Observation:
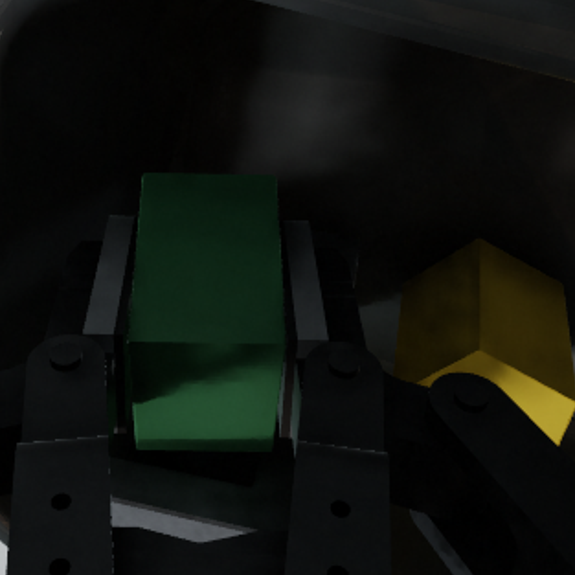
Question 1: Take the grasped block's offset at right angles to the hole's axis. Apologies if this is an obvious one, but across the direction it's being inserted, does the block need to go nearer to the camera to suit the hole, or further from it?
nearer
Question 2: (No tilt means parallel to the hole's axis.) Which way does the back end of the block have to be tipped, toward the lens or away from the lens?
Away from the lens
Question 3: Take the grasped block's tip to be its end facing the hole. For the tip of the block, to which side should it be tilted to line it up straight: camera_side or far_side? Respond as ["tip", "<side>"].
["tip", "camera_side"]
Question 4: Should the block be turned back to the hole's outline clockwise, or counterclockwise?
clockwise
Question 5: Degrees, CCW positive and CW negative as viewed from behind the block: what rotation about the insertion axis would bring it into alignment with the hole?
-13°
